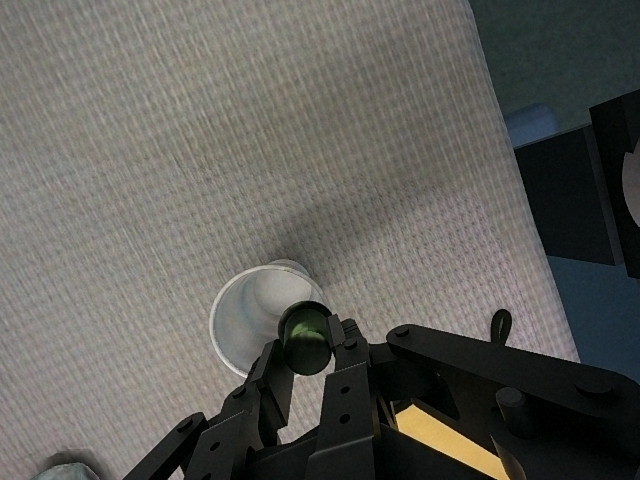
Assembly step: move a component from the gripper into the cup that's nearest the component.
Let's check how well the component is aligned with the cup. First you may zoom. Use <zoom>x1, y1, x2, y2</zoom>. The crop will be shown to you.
<zoom>160, 160, 470, 470</zoom>
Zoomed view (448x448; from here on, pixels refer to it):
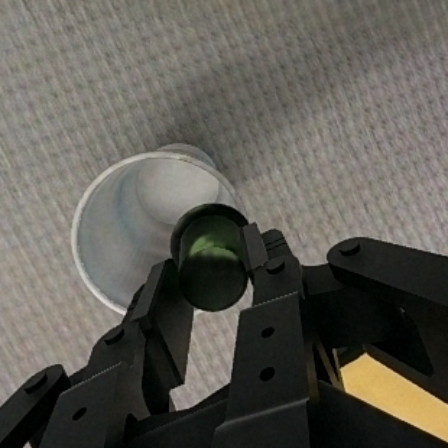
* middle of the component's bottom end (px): (212, 243)
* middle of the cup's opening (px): (161, 239)
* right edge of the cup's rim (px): (242, 250)
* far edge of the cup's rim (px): (149, 317)
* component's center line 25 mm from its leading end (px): (213, 275)
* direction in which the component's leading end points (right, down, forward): [-0.06, -0.09, 0.99]
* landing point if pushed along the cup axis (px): (212, 239)
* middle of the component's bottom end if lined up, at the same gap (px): (160, 243)
